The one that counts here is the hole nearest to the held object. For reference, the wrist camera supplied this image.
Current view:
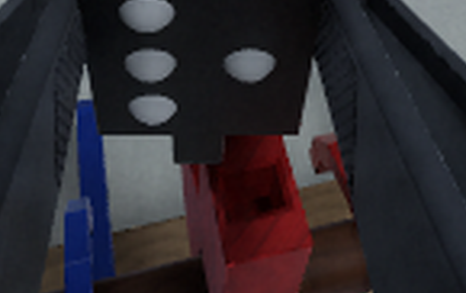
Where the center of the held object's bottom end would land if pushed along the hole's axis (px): (197, 162)
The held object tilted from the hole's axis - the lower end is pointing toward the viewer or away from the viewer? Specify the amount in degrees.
0 degrees
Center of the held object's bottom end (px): (197, 154)
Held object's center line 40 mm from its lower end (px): (199, 21)
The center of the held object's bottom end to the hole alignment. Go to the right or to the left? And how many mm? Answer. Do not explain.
Right, 9.8 mm
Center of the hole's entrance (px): (254, 189)
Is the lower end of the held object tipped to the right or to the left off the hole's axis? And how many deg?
Right, 1 degree
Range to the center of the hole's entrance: 14.0 cm
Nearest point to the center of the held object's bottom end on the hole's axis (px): (255, 181)
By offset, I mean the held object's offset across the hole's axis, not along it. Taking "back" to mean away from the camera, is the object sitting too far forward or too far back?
too far back
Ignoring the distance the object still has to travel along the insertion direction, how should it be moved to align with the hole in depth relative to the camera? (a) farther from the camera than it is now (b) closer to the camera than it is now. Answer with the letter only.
b
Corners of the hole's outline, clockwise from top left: (219, 171), (277, 158), (290, 207), (229, 221)
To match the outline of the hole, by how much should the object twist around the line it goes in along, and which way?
Anticlockwise, 11°.
